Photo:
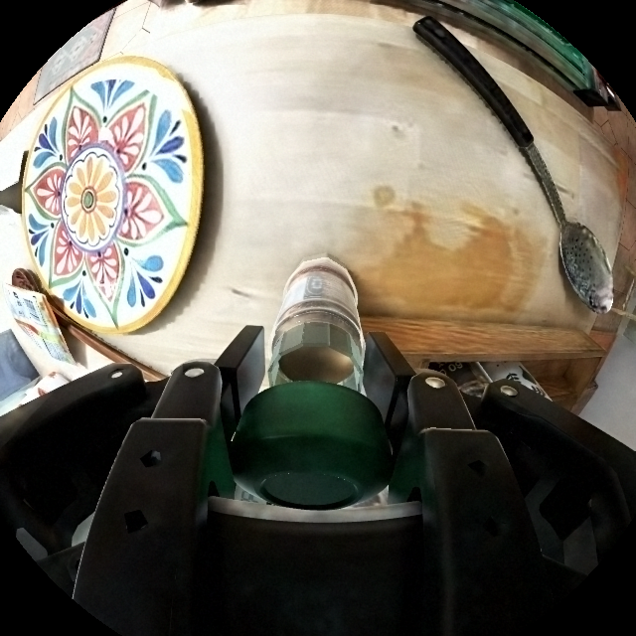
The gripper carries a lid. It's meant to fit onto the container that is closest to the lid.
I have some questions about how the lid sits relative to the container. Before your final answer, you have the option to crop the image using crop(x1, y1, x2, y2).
crop(120, 270, 430, 580)
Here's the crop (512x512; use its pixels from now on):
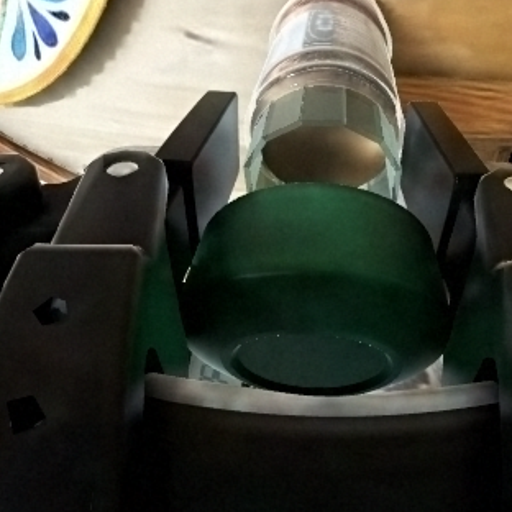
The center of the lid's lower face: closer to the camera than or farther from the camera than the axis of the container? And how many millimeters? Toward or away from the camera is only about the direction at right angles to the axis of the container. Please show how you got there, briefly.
Leading end at (316, 266), container at (322, 185)
Gap along the axis ≈ 24.3 mm
Pushed straight on, it lands at (321, 175)
Its miss has a component of 9.2 px closer to the camera
Scale that way ≈ 3.48 px/mm
Offset = 9.2 / 3.48 = 2.6 mm
Answer: Closer, 2.6 mm
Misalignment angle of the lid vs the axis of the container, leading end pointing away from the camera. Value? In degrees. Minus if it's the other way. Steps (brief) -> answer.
If it were straight, the lid would be seen about 53° from end-on
It's seen about 53° from end-on
Its back end leans 53 - 53 = 0°
Answer: 0
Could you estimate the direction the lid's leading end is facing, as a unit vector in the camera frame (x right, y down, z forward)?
[0.02, -0.46, 0.89]
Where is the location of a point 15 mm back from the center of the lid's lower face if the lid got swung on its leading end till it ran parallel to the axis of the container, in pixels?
(312, 343)
